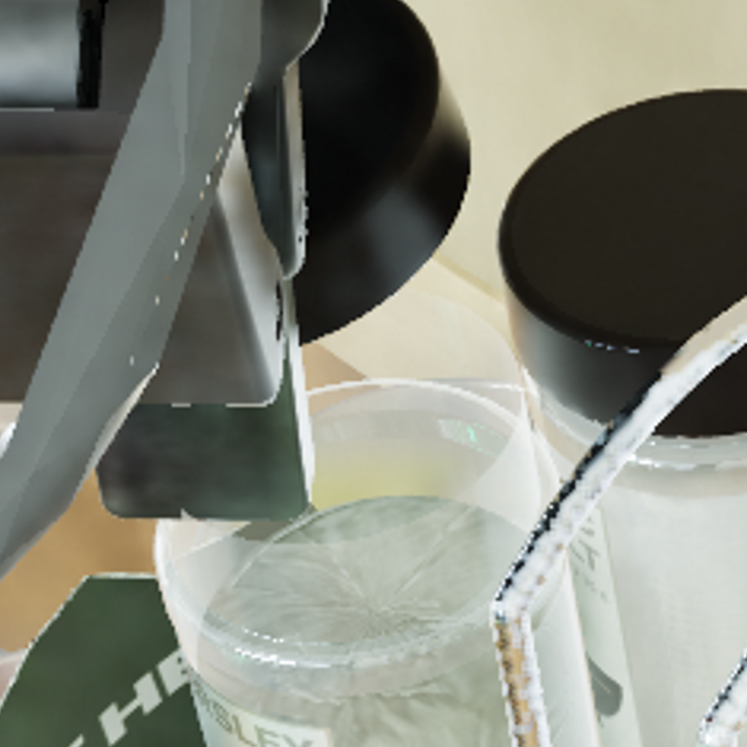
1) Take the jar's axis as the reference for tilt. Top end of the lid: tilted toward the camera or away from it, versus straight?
Toward
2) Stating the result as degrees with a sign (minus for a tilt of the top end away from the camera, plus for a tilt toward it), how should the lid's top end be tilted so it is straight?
-5°
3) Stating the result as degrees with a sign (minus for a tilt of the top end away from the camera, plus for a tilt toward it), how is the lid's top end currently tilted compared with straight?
+5°
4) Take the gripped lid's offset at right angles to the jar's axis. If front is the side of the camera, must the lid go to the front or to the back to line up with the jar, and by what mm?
To the front, 13.2 mm.
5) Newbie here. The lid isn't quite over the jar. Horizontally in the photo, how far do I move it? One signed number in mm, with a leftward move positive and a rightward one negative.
-2.2 mm
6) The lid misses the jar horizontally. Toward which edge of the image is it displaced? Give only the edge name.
left
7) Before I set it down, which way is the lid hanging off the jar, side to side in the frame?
Left
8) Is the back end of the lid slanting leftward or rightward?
It slants leftward.
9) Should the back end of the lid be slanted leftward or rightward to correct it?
It should be slanted rightward.
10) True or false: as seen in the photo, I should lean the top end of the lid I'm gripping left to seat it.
False
